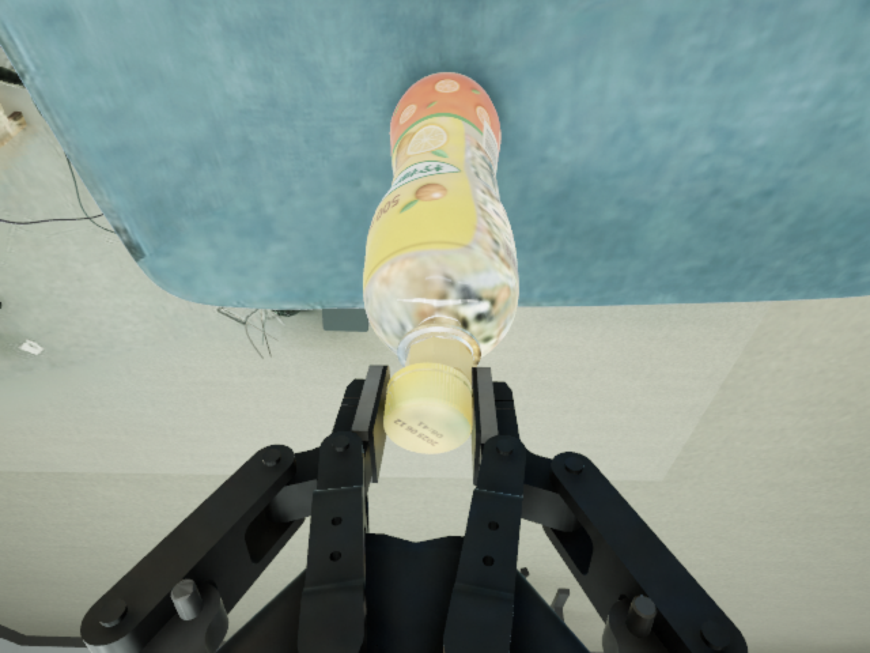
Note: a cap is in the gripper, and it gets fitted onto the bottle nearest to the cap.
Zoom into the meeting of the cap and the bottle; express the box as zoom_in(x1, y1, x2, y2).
zoom_in(350, 310, 520, 480)
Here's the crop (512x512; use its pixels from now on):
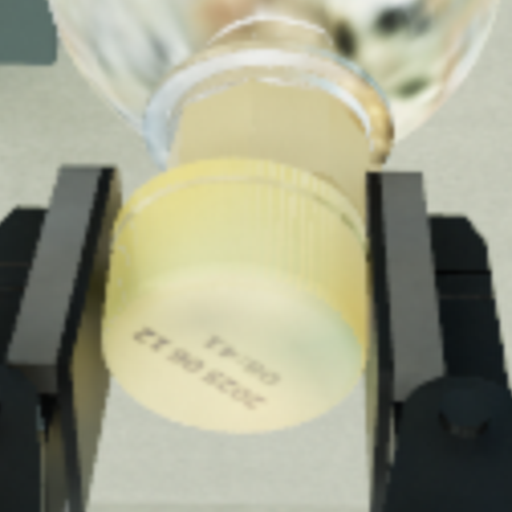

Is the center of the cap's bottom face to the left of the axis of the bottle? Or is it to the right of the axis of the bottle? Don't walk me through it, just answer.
left

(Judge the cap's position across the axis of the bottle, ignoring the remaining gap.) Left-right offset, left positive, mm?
2.9 mm

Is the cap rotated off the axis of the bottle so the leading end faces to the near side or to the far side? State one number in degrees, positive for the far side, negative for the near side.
4

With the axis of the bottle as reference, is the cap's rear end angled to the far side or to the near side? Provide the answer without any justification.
near side
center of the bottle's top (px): (265, 228)
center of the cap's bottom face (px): (240, 245)
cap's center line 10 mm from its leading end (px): (236, 312)
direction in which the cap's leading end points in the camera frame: [0.04, -0.67, 0.74]
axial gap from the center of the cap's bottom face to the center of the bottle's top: 2.5 mm
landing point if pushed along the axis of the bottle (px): (241, 228)
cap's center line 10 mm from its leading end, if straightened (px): (237, 316)
